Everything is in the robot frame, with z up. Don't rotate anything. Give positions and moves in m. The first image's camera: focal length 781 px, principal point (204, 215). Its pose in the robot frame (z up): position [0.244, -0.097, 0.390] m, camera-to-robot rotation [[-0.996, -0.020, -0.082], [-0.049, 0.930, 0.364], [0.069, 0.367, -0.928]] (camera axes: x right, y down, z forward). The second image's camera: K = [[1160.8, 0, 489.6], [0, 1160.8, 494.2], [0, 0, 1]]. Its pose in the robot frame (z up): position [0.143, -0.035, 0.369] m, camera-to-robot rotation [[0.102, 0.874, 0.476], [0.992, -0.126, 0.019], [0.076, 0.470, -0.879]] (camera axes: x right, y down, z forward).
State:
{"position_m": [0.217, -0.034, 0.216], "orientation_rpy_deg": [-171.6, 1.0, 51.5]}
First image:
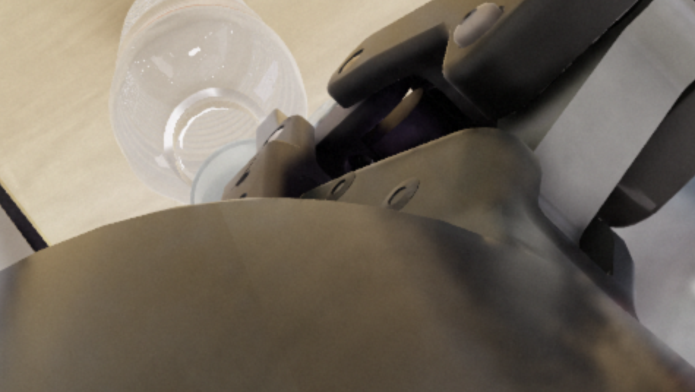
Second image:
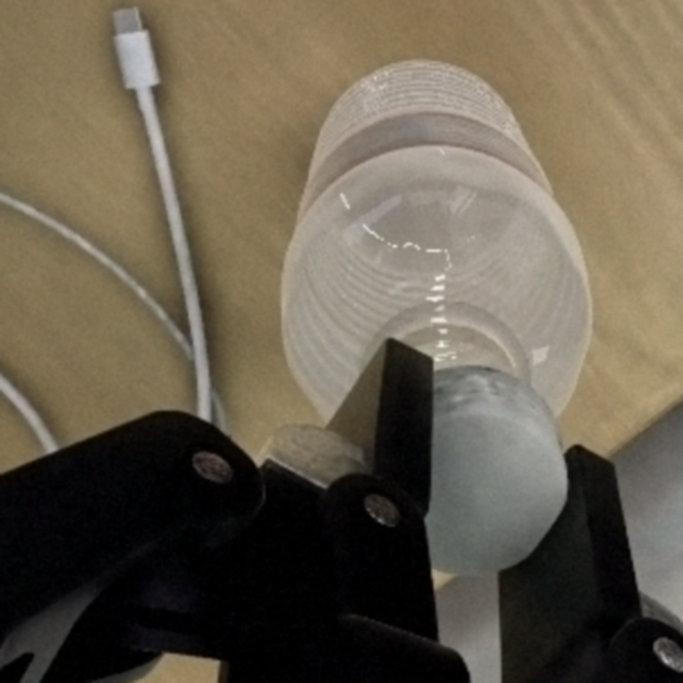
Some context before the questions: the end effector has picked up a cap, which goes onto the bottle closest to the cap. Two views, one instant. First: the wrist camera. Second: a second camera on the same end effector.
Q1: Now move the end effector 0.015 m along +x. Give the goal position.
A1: [0.232, -0.034, 0.216]

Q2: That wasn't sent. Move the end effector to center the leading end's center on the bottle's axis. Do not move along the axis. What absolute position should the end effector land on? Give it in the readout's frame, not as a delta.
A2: [0.221, -0.036, 0.216]
